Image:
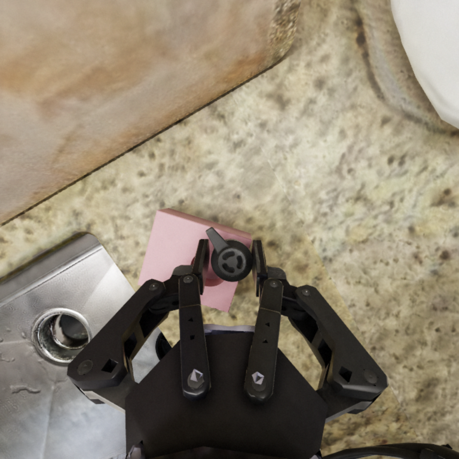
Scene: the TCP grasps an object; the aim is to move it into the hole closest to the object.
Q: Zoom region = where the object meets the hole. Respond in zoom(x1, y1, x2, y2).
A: zoom(140, 180, 290, 330)
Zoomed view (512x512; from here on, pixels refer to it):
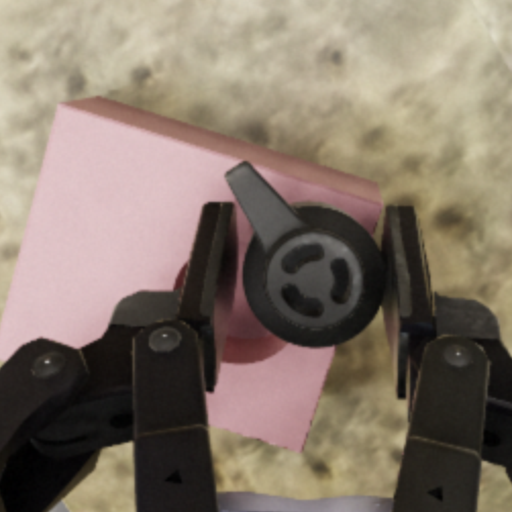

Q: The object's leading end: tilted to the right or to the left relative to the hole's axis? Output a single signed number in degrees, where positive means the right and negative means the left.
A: -2

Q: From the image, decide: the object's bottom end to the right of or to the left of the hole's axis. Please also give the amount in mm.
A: right, 14.7 mm

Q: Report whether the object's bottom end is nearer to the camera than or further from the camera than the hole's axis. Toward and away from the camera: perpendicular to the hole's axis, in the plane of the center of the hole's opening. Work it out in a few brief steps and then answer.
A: Leading end at (310, 263), hole at (237, 302)
Gap along the axis ≈ 3.3 mm
Pushed straight in, it lands at (311, 260)
Its miss has a component of 60.9 px nearer to the camera
Scale that way ≈ 3.92 px/mm
Offset = 60.9 / 3.92 = 15.5 mm
Answer: nearer

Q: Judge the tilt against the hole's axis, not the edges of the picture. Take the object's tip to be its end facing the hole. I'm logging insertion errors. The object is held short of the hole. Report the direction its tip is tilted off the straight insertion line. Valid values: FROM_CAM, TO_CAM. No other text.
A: FROM_CAM

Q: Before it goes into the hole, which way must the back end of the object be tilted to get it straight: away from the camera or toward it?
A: The back end must be tilted 10° away from the camera.

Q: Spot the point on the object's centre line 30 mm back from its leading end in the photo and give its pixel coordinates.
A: (317, 278)

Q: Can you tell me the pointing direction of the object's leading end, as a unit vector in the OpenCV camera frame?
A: [-0.04, 0.02, 1.00]

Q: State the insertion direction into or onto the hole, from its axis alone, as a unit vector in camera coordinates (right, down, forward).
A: [0.04, -0.14, 0.99]

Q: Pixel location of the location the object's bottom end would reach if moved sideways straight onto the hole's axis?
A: (235, 306)
